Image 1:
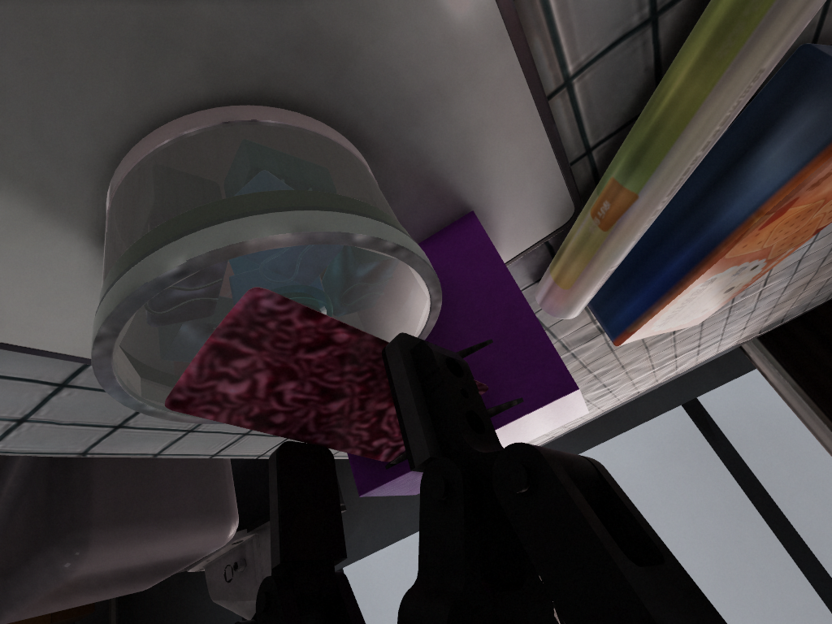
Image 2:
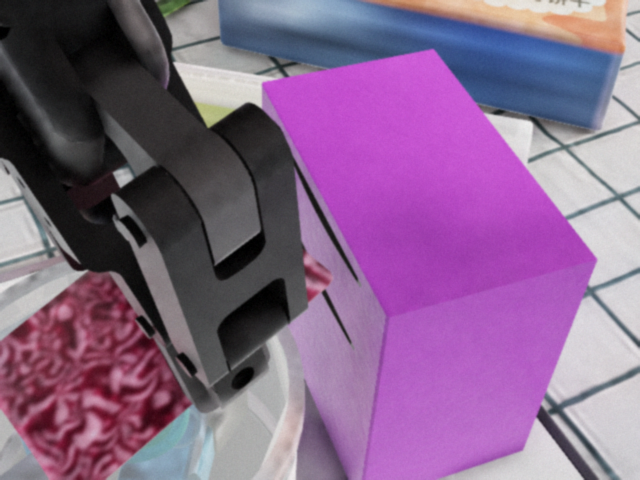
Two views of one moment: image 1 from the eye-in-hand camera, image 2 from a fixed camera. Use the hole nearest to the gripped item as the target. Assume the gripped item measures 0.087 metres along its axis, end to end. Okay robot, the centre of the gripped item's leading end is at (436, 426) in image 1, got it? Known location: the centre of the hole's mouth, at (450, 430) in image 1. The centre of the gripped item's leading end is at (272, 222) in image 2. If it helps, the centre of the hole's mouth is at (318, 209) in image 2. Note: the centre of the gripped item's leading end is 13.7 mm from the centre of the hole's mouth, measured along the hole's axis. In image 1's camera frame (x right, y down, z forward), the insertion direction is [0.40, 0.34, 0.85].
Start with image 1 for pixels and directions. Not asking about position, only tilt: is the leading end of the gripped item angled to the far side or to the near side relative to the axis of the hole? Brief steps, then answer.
If it were straight, the gripped item would be seen about 22° from end-on
It's seen about 48° from end-on
Its back end leans 48 - 22 = 26° to the far side, so its leading end points to the near side
Final answer: Near side
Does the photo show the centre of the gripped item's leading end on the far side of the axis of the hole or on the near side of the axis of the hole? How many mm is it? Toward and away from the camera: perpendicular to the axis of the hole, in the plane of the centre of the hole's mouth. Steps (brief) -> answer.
Image 1: leading end at (436, 426), hole at (450, 430)
Image 2: leading end at (272, 222), hole at (318, 209)
Let g be the gap along the axis, d the offset away from image 1's camera, and s the offset downward in image 1
s ≈ 0.1 mm
In image 1 it looks 5.1 mm out along the axis: 0.35 g + 0.94 d = 5.1
In image 2 it looks 13.2 mm out along the axis: 0.96 g - 0.01 d - 0.28 s = 13.2
Solving: g = 13.8 mm, d = 0.3 mm
Final answer: Far side, 0.3 mm
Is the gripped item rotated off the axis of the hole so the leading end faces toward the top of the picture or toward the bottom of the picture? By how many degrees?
0 degrees
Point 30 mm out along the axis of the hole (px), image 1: (421, 421)
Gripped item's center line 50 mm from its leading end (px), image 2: (131, 341)
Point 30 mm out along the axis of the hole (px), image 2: (215, 234)
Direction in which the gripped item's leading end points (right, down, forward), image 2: [0.73, -0.64, 0.23]
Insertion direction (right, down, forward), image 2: [0.93, -0.23, 0.27]
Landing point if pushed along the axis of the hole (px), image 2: (318, 211)
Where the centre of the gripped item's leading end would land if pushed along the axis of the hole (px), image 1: (449, 430)
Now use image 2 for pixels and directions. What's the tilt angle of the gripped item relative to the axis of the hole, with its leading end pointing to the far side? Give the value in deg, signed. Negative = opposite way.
0
